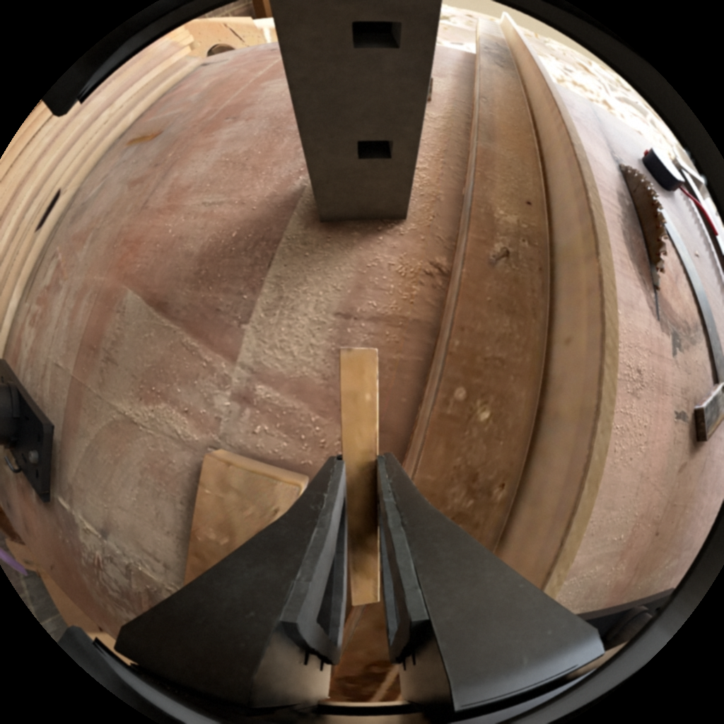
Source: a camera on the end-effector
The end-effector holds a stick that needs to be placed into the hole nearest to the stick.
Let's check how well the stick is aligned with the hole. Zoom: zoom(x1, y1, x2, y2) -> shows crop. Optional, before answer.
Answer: zoom(150, 90, 600, 540)
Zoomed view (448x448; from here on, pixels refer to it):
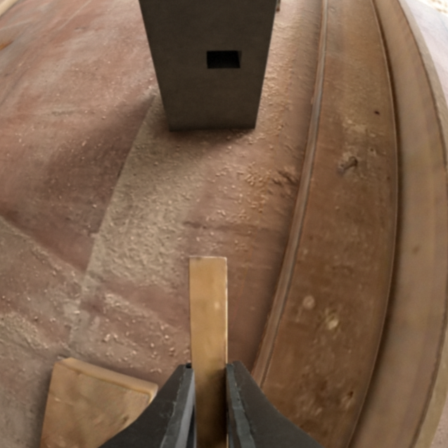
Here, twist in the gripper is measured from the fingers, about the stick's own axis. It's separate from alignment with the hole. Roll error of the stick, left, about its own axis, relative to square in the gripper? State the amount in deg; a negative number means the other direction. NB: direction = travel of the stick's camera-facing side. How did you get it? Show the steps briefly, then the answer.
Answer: Across its leading end, its midline runs from [188, 257] to [225, 256]
Square in the fingers, that would run from [188, 257] to [225, 256]
So it's rolled about 0°
Answer: 0
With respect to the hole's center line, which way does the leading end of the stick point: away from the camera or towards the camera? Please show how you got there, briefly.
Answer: If it were straight, the stick would be seen about 77° from end-on
It's seen about 83° from end-on
Its rear end leans 83 - 77 = 6° away from the camera, so its leading end points towards the camera
Answer: Towards
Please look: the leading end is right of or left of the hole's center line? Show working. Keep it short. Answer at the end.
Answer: Leading end at [207, 256], hole at [224, 59]
Gap along the axis ≈ 104.2 mm
Pushed straight in, it lands at [200, 56]
Its miss has a component of 22.7 px left
Scale that way ≈ 1.99 px/mm
Offset = 22.7 / 1.99 = 11.4 mm
Answer: Left
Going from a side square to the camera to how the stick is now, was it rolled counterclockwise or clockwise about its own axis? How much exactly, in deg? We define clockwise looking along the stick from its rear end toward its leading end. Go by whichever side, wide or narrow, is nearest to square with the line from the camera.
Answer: 1° counterclockwise
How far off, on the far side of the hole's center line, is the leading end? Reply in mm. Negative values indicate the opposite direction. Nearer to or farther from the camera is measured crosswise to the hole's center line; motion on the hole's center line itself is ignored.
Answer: -3.5
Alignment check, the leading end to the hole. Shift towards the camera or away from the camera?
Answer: Away
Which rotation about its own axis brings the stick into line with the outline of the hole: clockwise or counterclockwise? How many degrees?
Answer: 0°
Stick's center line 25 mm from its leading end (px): [209, 332]
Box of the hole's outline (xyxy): [206, 50, 242, 68]
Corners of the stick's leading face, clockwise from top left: [187, 256], [226, 255], [225, 257], [189, 258]
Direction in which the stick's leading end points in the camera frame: [-0.02, -1.00, 0.08]
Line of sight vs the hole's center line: 37°
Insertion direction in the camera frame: [-0.04, -0.98, 0.18]
